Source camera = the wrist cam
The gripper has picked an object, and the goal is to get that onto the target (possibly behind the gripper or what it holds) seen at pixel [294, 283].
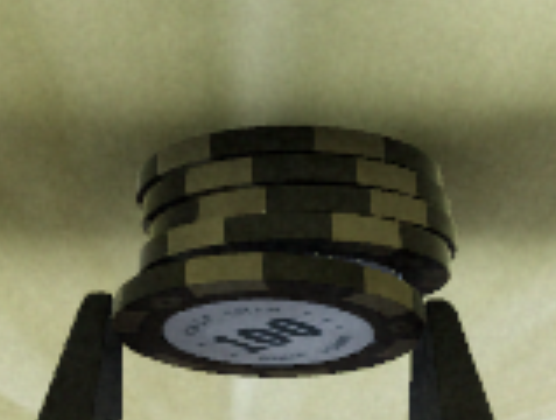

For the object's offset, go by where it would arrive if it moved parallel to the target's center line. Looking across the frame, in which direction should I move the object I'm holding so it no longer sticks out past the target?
To the right.
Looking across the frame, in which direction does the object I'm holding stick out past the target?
To the left.
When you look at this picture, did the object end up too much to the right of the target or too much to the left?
left
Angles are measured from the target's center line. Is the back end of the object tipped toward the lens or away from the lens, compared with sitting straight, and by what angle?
Toward the lens, 7°
